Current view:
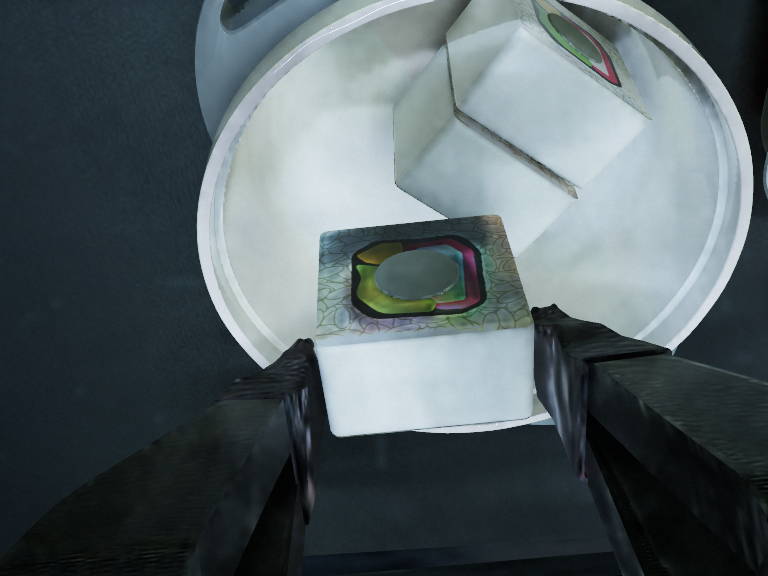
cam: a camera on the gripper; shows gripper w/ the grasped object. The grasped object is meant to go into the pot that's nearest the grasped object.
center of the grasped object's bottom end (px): (413, 265)
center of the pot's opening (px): (473, 254)
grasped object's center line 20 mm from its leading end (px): (421, 323)
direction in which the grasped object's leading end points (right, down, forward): [-0.04, -0.58, 0.82]
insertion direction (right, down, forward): [-0.04, -0.64, 0.77]
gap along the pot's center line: 2.9 mm
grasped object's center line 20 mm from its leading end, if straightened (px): (420, 329)
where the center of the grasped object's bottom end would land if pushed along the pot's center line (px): (412, 257)

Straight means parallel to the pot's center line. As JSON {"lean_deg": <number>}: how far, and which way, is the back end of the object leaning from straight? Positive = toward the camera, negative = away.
{"lean_deg": 4}

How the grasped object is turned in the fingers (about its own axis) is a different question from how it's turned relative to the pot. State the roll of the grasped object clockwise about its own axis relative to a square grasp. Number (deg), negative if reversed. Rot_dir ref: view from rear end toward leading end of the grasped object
0

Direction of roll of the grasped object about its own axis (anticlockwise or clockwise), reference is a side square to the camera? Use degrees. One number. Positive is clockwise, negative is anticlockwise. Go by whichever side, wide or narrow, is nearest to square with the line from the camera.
+2

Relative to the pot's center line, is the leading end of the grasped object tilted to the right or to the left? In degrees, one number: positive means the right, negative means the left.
-1
